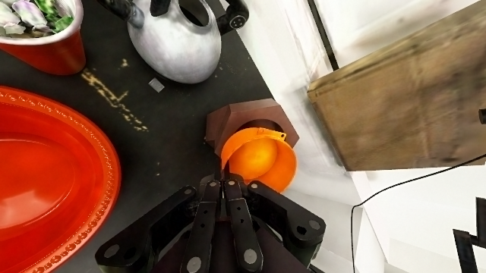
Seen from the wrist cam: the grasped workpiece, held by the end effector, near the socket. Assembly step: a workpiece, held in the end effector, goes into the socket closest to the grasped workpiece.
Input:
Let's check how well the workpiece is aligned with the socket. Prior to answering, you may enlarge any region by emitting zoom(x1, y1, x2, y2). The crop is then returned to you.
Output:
zoom(120, 60, 270, 210)
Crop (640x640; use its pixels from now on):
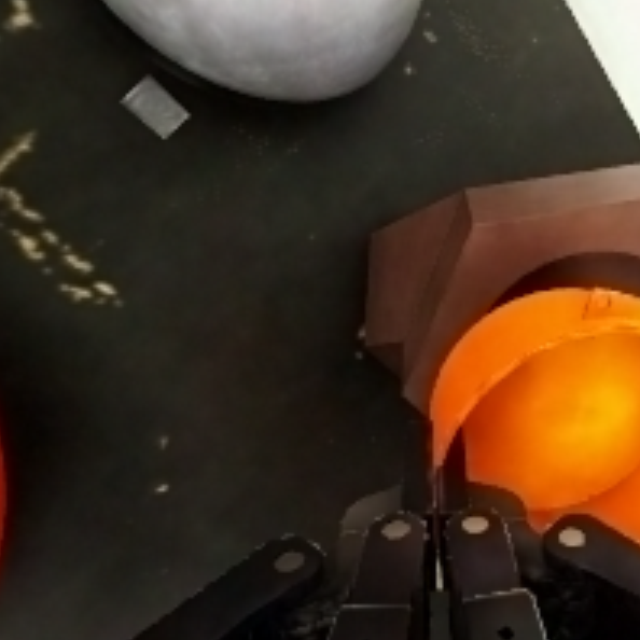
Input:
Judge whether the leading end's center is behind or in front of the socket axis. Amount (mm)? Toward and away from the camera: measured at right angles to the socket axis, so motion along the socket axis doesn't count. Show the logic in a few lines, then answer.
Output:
Leading end at [555, 405], socket at [588, 363]
Gap along the axis ≈ 26.6 mm
Pushed straight in, it lands at [540, 360]
Its miss has a component of 20.5 px toward the viewer
Scale that way ≈ 2.31 px/mm
Offset = 20.5 / 2.31 = 8.9 mm
=> 8.9 mm in front
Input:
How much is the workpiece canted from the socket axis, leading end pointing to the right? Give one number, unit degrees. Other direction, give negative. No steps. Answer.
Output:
-6
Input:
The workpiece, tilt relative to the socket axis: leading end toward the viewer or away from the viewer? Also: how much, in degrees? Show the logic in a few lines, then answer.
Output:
If it were straight, the workpiece would be seen about 38° from end-on
It's seen about 32° from end-on
Its tail end leans 38 - 32 = 6° toward the viewer, so its leading end points away from the viewer
=> 6° away
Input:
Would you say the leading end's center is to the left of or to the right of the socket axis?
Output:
Left
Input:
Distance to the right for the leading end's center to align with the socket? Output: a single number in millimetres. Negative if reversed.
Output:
15.7
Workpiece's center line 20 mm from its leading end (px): [573, 438]
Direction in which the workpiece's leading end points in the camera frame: [-0.21, -0.35, 0.91]
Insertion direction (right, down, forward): [-0.15, -0.48, 0.86]
